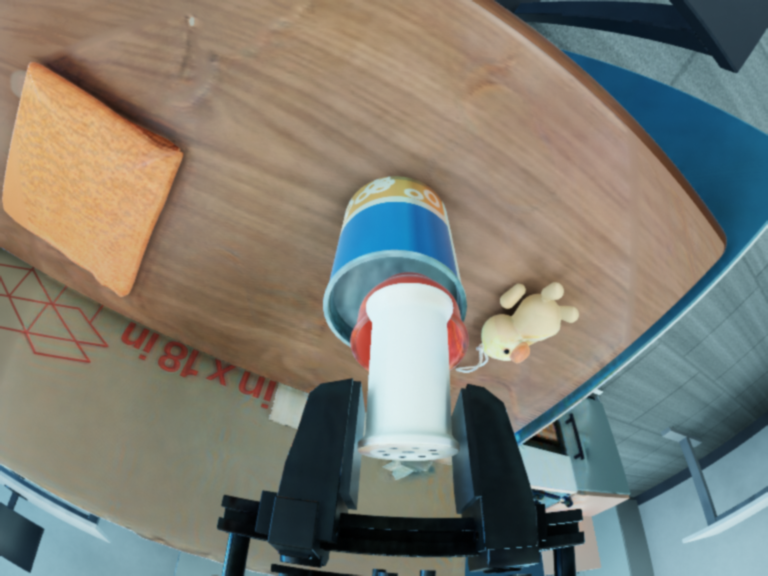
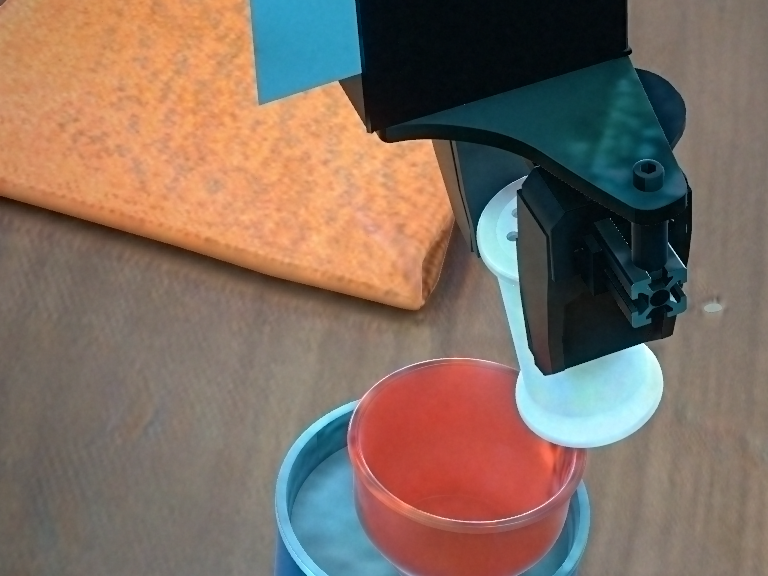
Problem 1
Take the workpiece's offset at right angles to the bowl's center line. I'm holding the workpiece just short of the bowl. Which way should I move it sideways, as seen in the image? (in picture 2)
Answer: Left.
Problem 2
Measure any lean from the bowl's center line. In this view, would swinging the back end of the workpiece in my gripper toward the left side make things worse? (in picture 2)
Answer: Yes
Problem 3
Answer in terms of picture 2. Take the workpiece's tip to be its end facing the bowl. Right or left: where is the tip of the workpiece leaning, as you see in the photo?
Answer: right
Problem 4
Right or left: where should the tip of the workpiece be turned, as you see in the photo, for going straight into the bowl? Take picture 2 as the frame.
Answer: left
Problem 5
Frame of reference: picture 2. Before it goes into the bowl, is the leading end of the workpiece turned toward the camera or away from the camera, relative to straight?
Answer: away
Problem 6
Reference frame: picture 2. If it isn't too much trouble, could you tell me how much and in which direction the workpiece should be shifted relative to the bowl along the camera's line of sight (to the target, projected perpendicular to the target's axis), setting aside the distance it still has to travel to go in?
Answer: 14 mm toward the camera
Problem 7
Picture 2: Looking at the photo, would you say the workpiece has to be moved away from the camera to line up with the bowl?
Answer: No
